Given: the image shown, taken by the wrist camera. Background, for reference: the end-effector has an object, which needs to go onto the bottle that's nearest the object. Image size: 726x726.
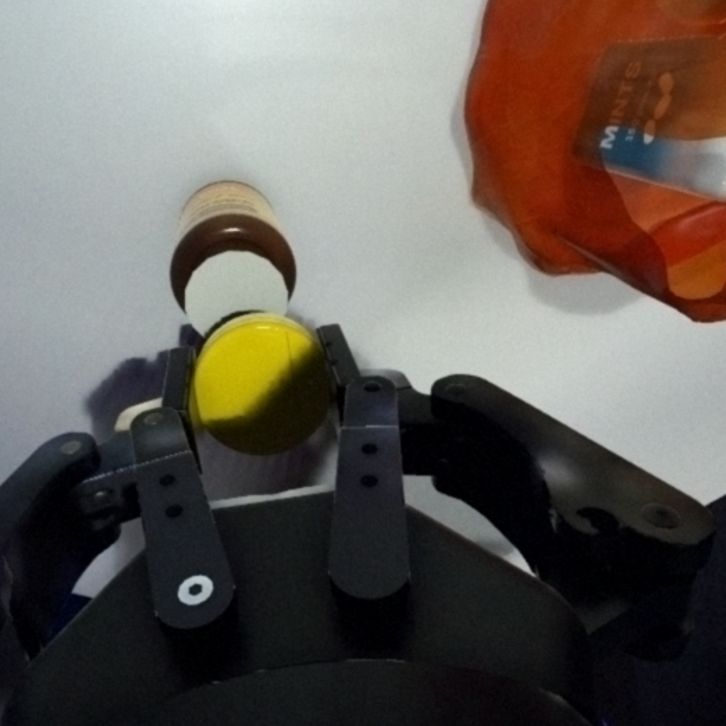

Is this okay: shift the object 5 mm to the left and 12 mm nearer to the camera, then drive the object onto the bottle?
Not yet. Swing the object's back end 12° further from the camera, pivoting on its leading end. Then make that move, and push it straight on.
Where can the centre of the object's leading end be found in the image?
[261, 376]
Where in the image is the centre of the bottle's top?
[236, 301]
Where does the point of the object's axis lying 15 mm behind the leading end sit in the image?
[263, 392]
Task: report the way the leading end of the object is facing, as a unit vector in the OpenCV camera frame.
[-0.05, -0.21, 0.98]
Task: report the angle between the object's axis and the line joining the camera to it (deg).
17°
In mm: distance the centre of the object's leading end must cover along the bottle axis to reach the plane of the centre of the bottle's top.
37 mm
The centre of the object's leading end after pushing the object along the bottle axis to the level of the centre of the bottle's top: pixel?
[253, 328]
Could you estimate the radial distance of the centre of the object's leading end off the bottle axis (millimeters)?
12 mm
